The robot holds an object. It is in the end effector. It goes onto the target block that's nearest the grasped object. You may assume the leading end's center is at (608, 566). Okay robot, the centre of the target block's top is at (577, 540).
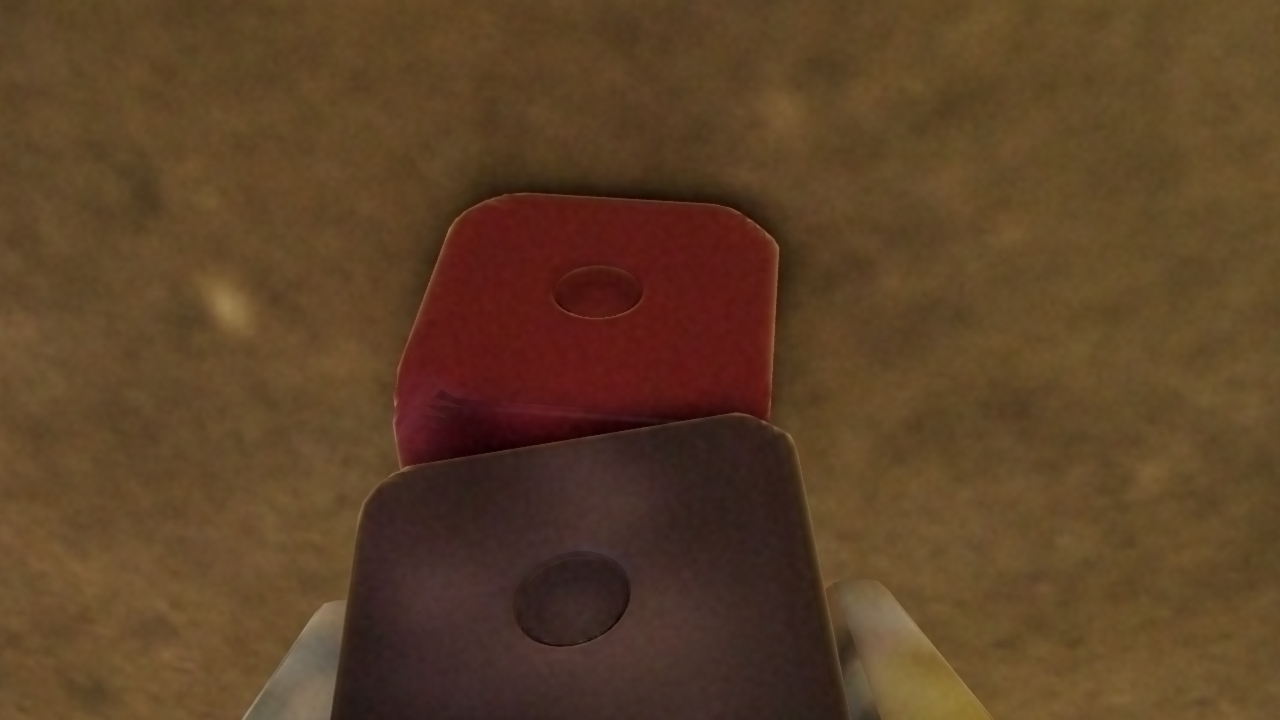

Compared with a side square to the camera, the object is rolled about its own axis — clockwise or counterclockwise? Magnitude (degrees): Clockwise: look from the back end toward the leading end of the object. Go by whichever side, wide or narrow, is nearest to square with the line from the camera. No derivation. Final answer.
Counterclockwise, 9°

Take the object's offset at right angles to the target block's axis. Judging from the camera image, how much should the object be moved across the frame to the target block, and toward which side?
3.1 mm toward the left

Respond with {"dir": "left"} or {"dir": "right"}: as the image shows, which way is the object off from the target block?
{"dir": "right"}

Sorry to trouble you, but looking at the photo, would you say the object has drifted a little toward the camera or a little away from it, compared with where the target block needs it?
toward

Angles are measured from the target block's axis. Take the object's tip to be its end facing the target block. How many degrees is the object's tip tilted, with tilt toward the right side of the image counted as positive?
-9°

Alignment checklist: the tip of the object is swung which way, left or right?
left

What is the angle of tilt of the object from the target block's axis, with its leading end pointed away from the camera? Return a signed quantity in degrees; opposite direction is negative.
1

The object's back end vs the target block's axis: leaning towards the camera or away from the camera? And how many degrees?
Towards, 1°

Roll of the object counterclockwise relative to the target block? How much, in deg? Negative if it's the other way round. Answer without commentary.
10

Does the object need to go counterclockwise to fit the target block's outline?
No

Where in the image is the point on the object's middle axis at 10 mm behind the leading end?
(612, 657)

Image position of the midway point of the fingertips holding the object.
(605, 668)

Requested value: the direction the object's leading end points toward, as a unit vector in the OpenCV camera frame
[-0.05, -0.65, 0.76]

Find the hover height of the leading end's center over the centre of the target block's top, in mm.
3.0 mm

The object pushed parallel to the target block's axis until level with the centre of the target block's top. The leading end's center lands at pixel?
(612, 541)
